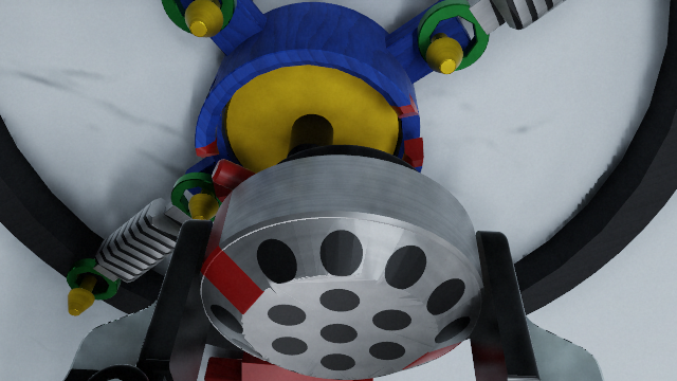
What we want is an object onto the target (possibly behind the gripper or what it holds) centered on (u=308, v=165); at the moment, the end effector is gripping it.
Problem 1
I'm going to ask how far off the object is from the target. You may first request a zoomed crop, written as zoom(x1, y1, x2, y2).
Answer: zoom(160, 51, 490, 381)
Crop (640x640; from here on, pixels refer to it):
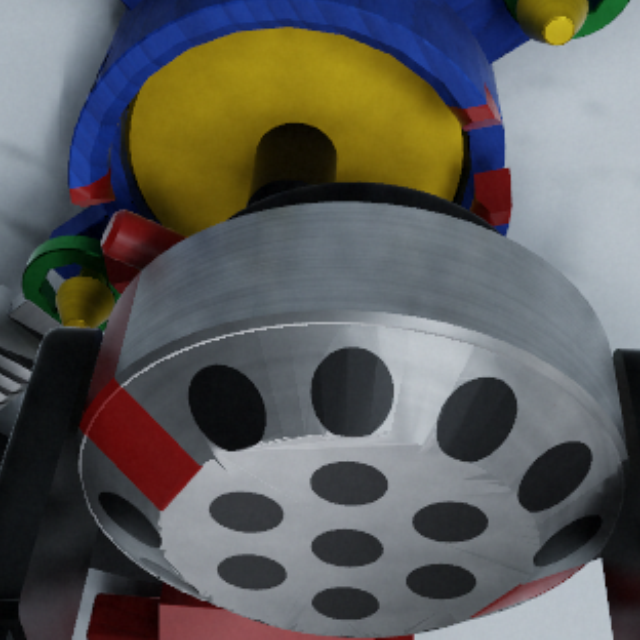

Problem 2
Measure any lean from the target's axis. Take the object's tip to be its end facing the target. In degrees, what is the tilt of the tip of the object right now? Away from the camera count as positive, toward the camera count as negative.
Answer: -7.1°

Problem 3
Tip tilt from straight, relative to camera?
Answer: 7.1° toward the camera.

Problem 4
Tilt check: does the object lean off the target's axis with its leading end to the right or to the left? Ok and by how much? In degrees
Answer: 1.0° right

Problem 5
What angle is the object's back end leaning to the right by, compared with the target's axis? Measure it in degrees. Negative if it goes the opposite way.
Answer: -1.0

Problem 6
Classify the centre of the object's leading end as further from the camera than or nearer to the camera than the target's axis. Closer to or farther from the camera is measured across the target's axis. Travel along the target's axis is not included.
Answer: further

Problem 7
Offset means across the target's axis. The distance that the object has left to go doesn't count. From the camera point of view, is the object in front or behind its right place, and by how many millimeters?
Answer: Behind, 8.6 mm
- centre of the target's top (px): [289, 221]
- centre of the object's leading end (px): [359, 314]
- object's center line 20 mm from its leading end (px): [352, 436]
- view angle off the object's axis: 47.3°
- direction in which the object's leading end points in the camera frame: [0.05, -0.71, 0.71]

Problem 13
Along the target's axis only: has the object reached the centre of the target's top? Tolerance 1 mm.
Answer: no
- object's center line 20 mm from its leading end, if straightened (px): [357, 423]
